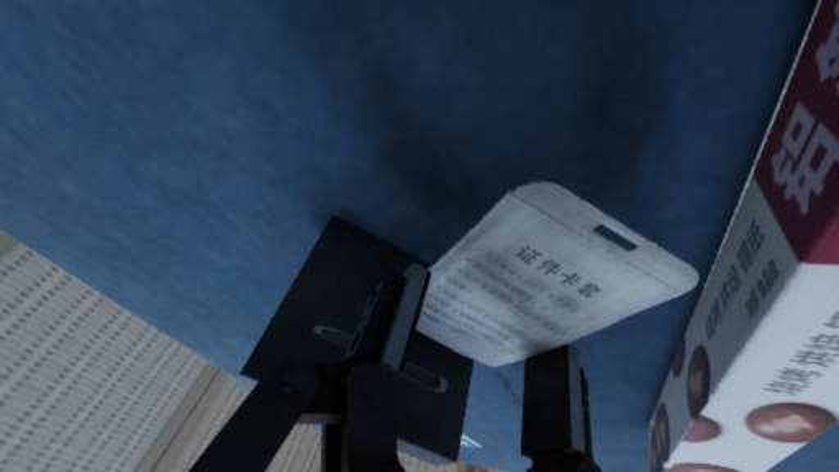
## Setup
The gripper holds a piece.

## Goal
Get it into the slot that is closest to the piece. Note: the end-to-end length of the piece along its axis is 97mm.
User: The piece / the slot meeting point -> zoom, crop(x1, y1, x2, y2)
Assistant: crop(270, 42, 700, 472)
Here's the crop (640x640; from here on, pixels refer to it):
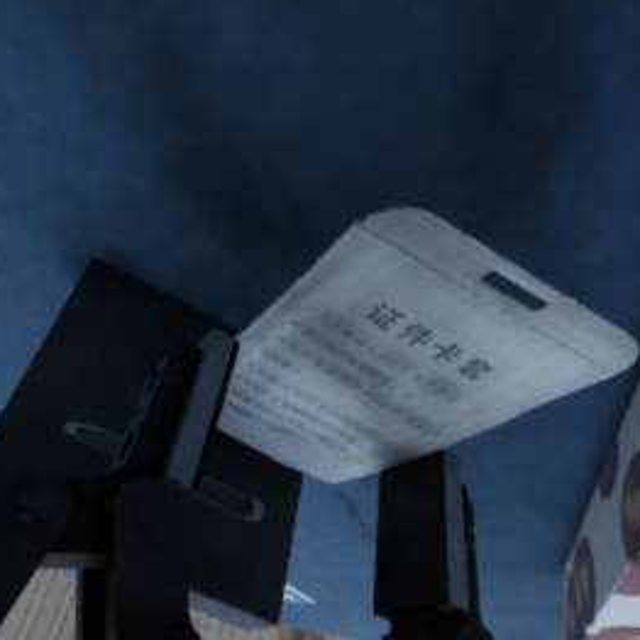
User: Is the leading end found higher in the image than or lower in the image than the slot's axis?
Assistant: higher
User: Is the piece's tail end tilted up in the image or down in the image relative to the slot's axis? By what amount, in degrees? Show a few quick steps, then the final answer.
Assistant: Leading end at [255, 446]
50 mm back along its center line: [357, 383]
If it were straight, that would be at [357, 379]
The difference has a component of 3.6 px down in the image
At about 4.1 px/mm, that's 3.6 / 4.1 = 0.9 mm
Its tail end leans asin(0.9 / 50) = 1° that way, so its leading end points up in the image
=> down, 1°
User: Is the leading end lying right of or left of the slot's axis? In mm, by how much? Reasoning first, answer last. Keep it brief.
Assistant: Leading end at [255, 446], slot at [167, 470]
Gap along the axis ≈ 17.8 mm
Pushed straight in, it lands at [229, 463]
Its miss has a component of 62.1 px right
Scale that way ≈ 3.0 px/mm
Offset = 62.1 / 3.0 = 20.7 mm
=> right, 20.7 mm
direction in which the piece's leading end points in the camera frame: [-0.42, 0.51, 0.76]
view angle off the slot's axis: 25°
